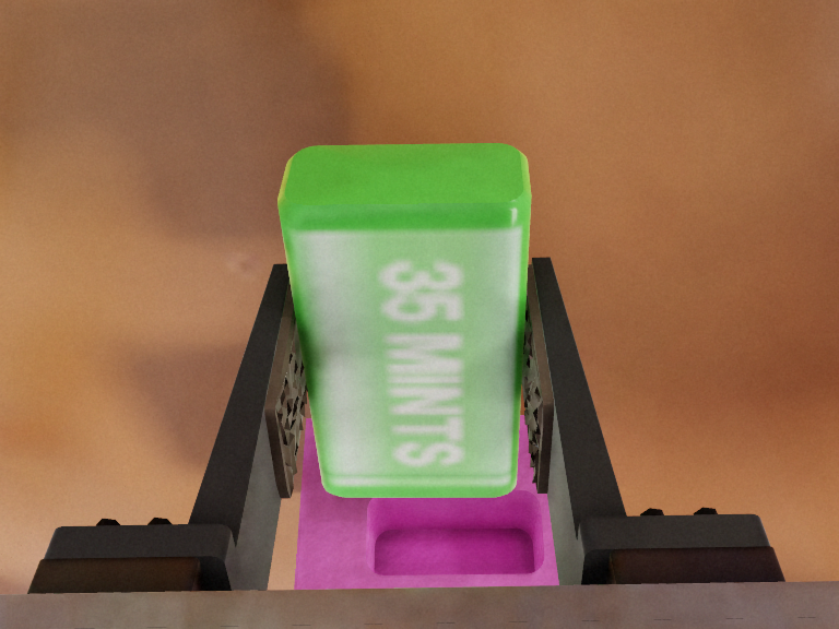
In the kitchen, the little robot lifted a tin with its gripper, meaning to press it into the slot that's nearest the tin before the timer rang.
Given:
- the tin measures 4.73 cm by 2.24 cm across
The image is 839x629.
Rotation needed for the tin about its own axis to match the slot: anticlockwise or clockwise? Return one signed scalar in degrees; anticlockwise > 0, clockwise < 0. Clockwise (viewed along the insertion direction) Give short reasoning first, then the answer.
Across its leading end, its midline runs from (325, 463) to (515, 463)
Matched to the slot, that would run from (325, 465) to (515, 462)
So it's rolled about 1° clockwise
Answer: +1
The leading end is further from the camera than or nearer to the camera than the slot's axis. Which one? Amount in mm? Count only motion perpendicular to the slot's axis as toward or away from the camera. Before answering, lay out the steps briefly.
Leading end at (419, 463), slot at (454, 531)
Gap along the axis ≈ 36.5 mm
Pushed straight in, it lands at (423, 517)
Its miss has a component of 15.5 px further from the camera
Scale that way ≈ 3.43 px/mm
Offset = 15.5 / 3.43 = 4.5 mm
Answer: further, 4.5 mm
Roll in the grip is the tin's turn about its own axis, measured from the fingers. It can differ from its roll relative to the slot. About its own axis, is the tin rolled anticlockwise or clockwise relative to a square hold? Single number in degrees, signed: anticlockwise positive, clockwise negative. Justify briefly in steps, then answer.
Across its leading end, its midline runs from (325, 463) to (515, 463)
Square in the fingers, that would run from (325, 465) to (515, 461)
So it's rolled about 2° clockwise
Answer: -2
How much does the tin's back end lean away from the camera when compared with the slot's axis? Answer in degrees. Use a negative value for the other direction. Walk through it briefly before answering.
If it were straight, the tin would be seen about 24° from end-on
It's seen about 40° from end-on
Its back end leans 40 - 24 = 16° further from the camera, so its leading end points nearer to the camera
Answer: +16
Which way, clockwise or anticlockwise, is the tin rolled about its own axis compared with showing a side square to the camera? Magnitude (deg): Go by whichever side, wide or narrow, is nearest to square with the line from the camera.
clockwise, 4°
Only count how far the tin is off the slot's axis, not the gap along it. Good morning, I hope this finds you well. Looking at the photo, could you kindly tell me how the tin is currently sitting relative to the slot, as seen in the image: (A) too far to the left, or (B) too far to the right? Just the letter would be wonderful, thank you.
A
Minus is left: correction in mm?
8.4 mm
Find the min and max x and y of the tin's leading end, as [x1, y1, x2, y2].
[323, 430, 516, 500]
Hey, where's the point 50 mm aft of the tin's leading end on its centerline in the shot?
(411, 311)
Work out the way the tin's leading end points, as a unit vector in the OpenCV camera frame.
[0.03, 0.76, 0.65]
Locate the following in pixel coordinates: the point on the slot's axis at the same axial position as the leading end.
(454, 479)
